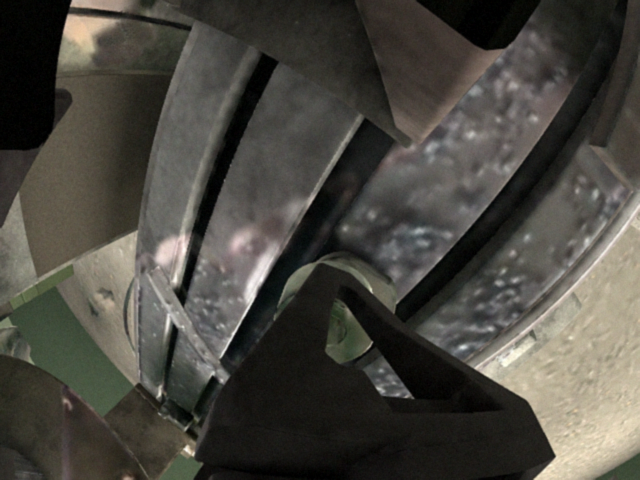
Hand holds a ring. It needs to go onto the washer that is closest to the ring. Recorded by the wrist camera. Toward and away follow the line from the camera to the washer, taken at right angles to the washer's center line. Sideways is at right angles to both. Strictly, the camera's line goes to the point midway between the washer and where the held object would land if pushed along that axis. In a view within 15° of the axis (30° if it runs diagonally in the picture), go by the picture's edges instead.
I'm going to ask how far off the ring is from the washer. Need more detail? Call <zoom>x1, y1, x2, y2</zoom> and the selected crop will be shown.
<zoom>220, 190, 430, 400</zoom>
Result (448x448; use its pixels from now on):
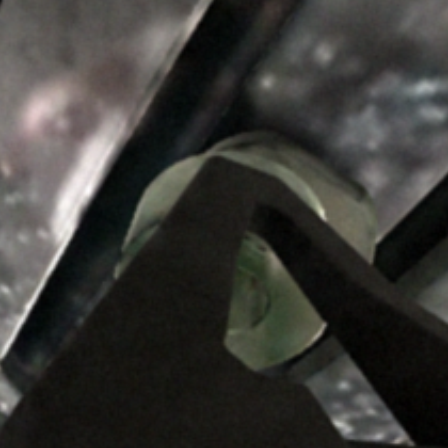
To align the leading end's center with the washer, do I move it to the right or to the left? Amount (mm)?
7.8 mm right
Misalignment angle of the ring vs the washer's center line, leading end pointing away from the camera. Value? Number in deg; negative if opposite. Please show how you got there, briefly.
Leading end at [230, 235]
10 mm back along its center line: [226, 265]
If it were straight, that would be at [213, 263]
The difference has a component of 3.5 px nearer to the camera
At about 3.74 px/mm, that's 3.5 / 3.74 = 0.9 mm
Its rear end leans asin(0.9 / 10) = 5° that way, so its leading end points further from the camera
Answer: 5
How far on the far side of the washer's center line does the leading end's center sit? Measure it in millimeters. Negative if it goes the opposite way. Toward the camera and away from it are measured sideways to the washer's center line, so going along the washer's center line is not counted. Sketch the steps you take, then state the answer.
Leading end at [230, 235], washer at [270, 237]
Gap along the axis ≈ 8.5 mm
Pushed straight on, it lands at [242, 214]
Its miss has a component of 7.2 px nearer to the camera
Scale that way ≈ 3.57 px/mm
Offset = 7.2 / 3.57 = 2.0 mm
Answer: -2.0
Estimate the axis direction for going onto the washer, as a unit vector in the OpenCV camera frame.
[0.35, -0.38, 0.86]
